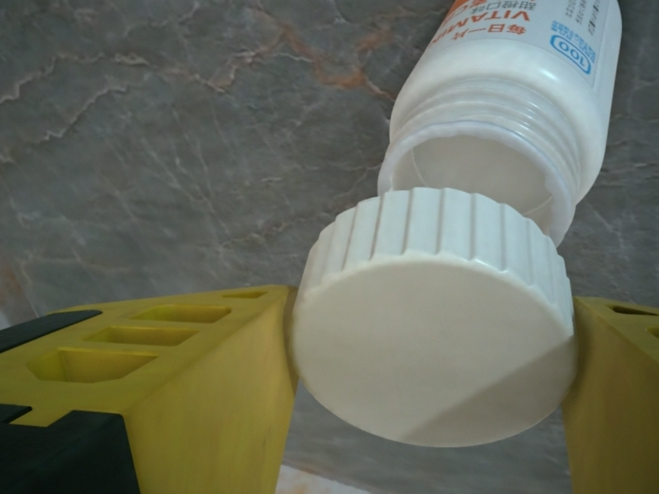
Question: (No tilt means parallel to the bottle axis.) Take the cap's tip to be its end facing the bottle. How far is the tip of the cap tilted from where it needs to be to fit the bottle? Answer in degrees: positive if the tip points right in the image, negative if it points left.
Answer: -10°

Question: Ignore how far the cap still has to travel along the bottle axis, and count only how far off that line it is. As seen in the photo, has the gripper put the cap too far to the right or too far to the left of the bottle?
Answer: It has put it too far to the left.

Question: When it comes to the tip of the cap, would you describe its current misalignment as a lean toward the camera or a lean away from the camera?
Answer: Away

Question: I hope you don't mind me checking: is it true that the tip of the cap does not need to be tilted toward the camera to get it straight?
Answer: No

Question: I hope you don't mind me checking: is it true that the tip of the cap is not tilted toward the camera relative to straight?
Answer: Yes
